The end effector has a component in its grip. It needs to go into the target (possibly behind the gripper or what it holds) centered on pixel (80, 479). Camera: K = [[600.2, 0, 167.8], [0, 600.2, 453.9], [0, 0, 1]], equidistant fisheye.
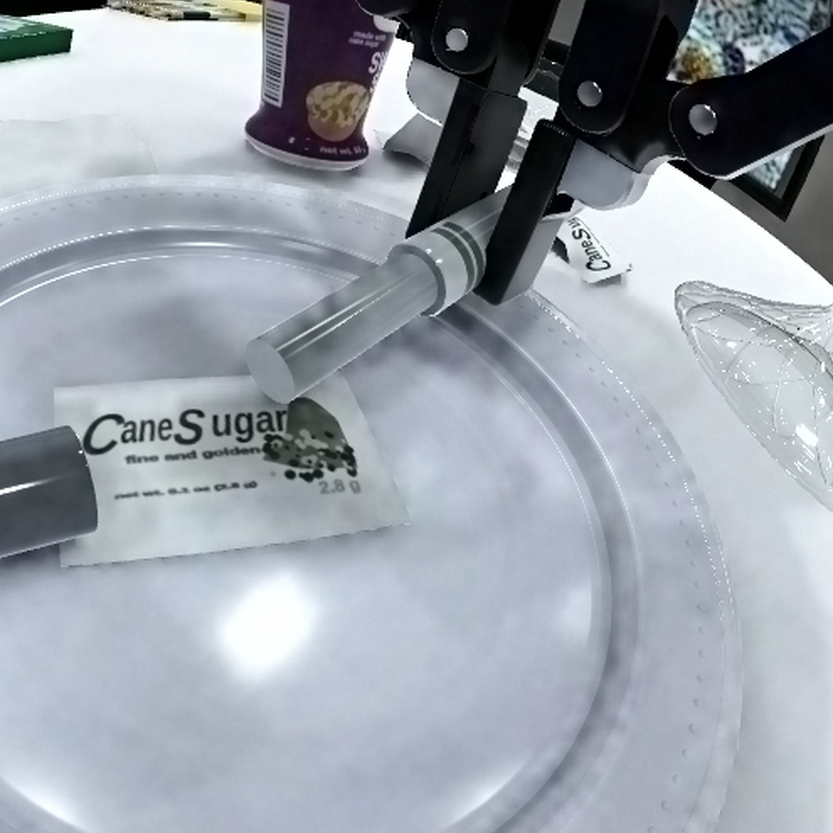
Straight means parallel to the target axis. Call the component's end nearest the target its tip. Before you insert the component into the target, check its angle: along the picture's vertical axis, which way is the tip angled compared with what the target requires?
Down
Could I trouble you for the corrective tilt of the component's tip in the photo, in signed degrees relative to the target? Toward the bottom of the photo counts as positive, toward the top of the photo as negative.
-18°
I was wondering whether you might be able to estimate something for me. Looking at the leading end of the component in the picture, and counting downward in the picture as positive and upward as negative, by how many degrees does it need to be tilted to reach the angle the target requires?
-18°
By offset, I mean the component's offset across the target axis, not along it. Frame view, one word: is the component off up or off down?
up
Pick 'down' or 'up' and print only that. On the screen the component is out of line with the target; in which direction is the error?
up
